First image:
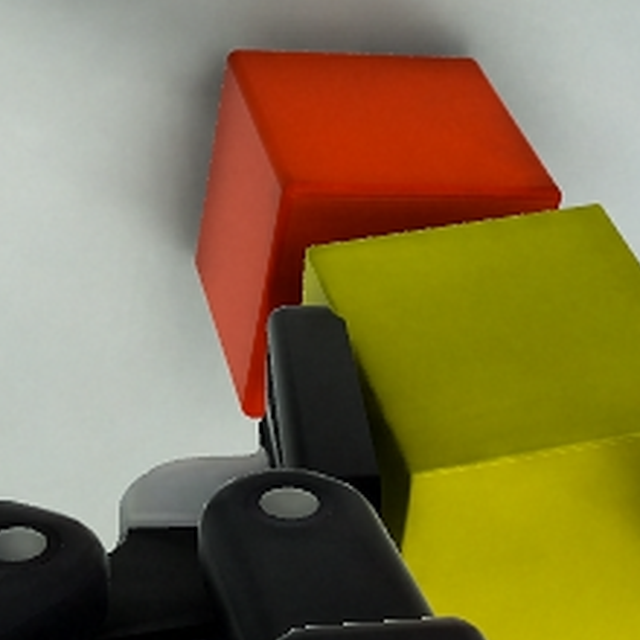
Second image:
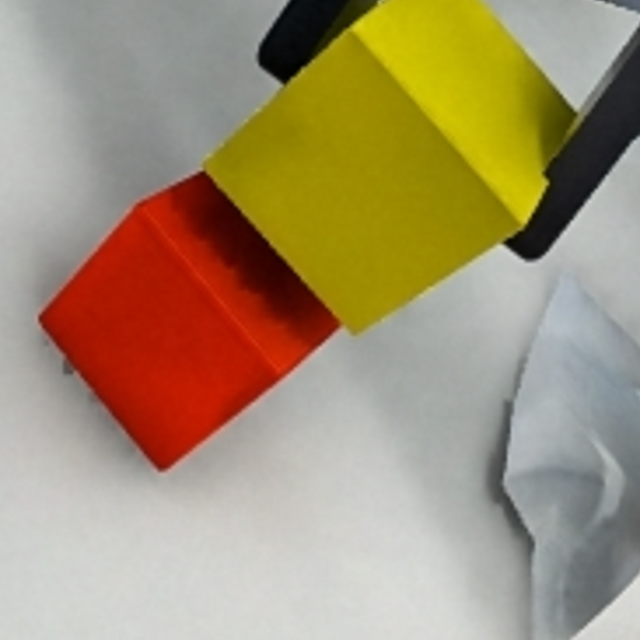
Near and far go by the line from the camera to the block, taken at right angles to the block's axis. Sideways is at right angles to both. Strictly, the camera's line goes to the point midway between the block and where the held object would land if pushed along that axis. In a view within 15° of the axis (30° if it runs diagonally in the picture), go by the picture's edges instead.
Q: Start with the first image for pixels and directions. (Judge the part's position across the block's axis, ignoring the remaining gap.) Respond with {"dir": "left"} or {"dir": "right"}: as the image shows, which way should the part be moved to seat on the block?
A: {"dir": "left"}

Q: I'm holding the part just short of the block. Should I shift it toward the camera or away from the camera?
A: I should shift it away from the camera.

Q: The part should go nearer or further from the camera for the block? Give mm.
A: Further, 3 mm.

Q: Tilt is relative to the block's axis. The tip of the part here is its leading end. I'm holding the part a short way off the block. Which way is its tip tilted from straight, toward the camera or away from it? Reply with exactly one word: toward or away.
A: toward

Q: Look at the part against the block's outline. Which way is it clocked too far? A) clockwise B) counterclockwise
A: B
